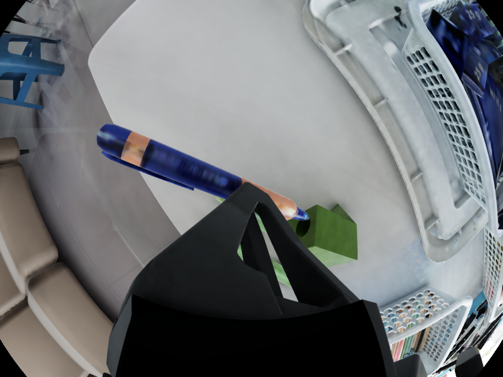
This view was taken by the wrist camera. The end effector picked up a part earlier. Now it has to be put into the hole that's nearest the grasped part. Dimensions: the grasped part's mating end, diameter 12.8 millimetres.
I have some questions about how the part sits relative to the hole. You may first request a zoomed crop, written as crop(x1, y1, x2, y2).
crop(270, 180, 370, 280)
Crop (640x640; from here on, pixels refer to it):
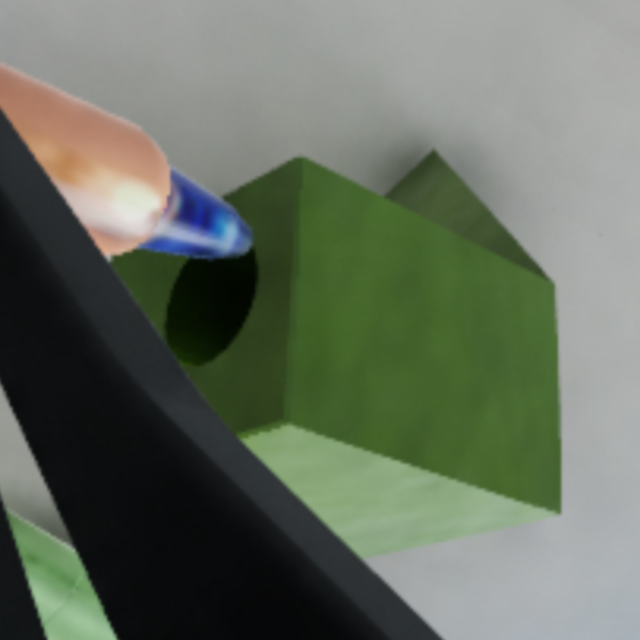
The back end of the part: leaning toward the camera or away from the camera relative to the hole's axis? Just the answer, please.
Toward
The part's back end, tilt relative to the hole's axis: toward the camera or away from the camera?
Toward
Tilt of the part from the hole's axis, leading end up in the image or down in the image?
Up
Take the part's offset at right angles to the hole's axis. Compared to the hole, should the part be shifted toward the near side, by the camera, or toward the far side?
Toward the far side, 5.1 mm.
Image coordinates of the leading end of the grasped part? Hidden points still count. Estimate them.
(241, 240)
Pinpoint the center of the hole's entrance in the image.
(210, 297)
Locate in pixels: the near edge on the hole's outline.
(248, 315)
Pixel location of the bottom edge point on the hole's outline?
(180, 363)
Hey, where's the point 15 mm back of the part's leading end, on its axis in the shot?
(136, 200)
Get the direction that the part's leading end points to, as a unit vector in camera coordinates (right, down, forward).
[0.81, 0.33, 0.48]
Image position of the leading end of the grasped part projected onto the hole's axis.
(189, 289)
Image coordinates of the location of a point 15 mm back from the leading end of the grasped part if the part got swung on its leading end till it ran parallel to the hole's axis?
(121, 187)
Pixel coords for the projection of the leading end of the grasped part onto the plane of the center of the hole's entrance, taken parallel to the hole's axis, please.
(261, 249)
